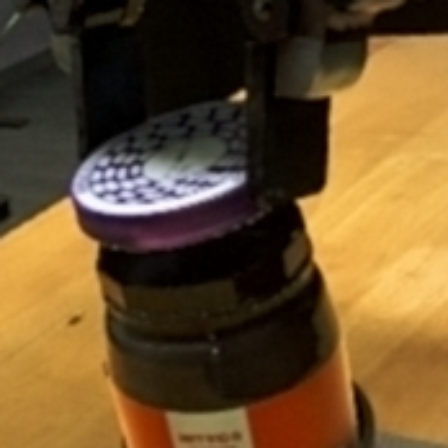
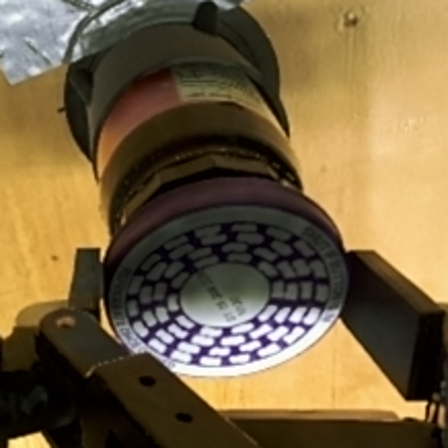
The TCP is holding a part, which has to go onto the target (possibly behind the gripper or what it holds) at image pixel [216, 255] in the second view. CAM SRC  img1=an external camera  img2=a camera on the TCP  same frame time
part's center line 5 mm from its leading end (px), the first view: (186, 166)
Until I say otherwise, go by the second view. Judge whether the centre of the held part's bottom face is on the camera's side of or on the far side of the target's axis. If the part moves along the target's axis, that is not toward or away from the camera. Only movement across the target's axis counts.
camera's side
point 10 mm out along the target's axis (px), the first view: (191, 202)
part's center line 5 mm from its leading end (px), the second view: (223, 289)
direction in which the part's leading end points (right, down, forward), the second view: [0.01, -0.57, 0.82]
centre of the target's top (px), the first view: (198, 235)
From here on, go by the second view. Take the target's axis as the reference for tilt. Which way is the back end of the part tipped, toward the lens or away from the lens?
Away from the lens
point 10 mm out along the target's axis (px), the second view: (222, 275)
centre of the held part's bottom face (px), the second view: (219, 277)
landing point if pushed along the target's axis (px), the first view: (201, 229)
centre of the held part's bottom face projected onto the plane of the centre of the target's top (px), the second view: (211, 247)
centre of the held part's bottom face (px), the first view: (191, 182)
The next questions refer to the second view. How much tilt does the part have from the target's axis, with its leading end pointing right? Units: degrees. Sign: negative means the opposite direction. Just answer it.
1
